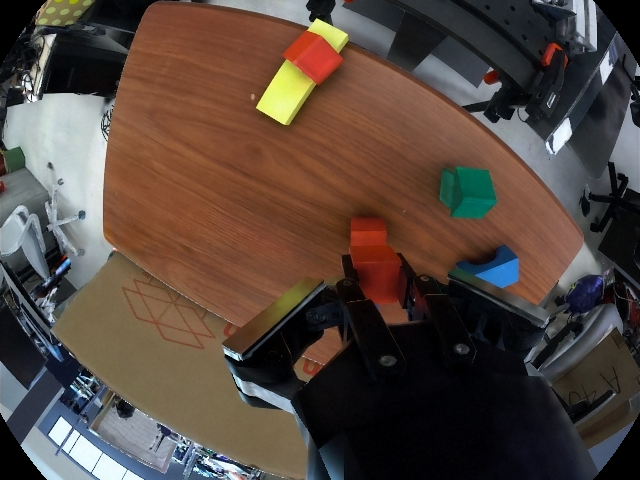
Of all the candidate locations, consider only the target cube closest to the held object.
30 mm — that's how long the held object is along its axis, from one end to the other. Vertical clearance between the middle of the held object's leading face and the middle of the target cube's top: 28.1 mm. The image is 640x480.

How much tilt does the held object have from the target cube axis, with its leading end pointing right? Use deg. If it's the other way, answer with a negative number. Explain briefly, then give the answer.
Leading end at [368, 264]
30 mm back along its center line: [377, 283]
If it were straight, that would be at [370, 289]
The difference has a component of 7.3 px right
At about 1.65 px/mm, that's 7.3 / 1.65 = 4.4 mm
Its back end leans asin(4.4 / 30) = 8° that way, so its leading end points left
Answer: -8
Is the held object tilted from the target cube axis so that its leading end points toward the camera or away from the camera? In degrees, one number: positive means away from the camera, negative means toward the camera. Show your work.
Leading end at [368, 264]
30 mm back along its center line: [377, 283]
If it were straight, that would be at [370, 289]
The difference has a component of 5.3 px toward the camera
At about 1.33 px/mm, that's 5.3 / 1.33 = 4.0 mm
Its back end leans asin(4.0 / 30) = 8° that way, so its leading end points away from the camera
Answer: +8
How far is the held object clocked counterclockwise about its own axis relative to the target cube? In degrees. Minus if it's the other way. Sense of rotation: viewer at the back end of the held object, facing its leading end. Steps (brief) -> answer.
Across its leading end, its midline runs from [348, 265] to [388, 263]
Matched to the target cube, that would run from [348, 265] to [388, 263]
So it's rolled about 0°
Answer: 0
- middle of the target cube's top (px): [368, 247]
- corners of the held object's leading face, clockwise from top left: [348, 245], [389, 244], [387, 281], [348, 283]
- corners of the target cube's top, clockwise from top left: [350, 230], [387, 231], [384, 263], [349, 262]
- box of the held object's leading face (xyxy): [348, 244, 389, 283]
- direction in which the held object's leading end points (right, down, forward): [0.01, -0.29, 0.96]
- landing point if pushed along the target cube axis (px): [367, 246]
